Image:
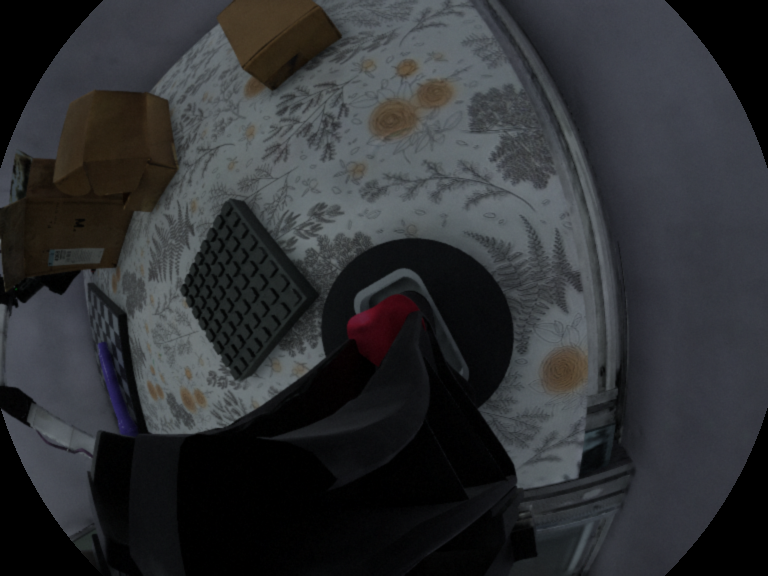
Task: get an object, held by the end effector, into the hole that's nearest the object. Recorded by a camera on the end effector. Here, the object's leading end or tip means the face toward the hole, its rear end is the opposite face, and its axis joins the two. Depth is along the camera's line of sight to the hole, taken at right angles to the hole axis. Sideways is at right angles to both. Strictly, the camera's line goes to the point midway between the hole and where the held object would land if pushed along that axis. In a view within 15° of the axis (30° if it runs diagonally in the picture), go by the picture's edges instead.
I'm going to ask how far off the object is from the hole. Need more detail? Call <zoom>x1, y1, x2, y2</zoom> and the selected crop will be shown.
<zoom>280, 170, 540, 430</zoom>
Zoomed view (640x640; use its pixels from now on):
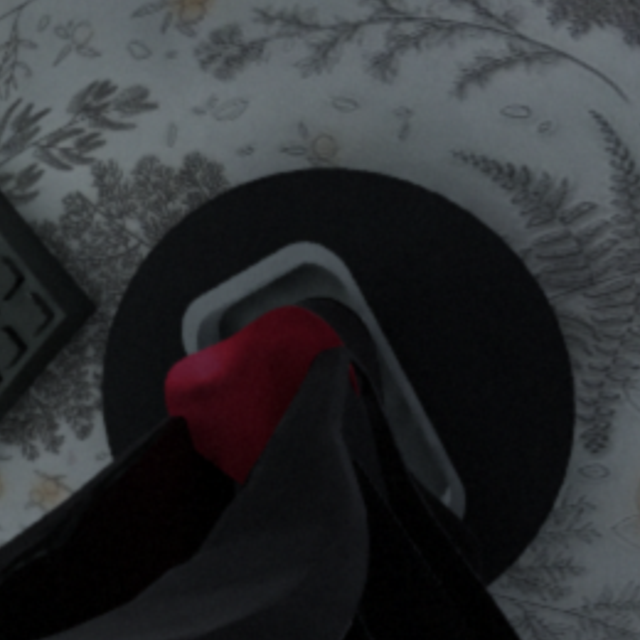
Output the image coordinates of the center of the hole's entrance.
(322, 422)
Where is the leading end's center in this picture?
(338, 481)
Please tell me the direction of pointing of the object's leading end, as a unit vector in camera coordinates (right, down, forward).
[0.26, -0.02, 0.97]
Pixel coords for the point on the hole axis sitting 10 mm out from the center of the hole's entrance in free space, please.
(314, 433)
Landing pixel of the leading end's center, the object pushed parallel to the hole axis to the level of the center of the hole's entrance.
(358, 441)
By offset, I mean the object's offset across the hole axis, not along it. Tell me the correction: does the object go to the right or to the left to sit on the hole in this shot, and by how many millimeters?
To the left, 10.4 millimeters
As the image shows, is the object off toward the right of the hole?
Yes
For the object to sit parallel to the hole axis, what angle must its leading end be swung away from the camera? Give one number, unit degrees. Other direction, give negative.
-5
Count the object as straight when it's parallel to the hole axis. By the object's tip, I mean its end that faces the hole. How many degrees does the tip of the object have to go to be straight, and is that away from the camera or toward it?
5°, toward the camera
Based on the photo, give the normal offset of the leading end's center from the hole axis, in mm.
10.4
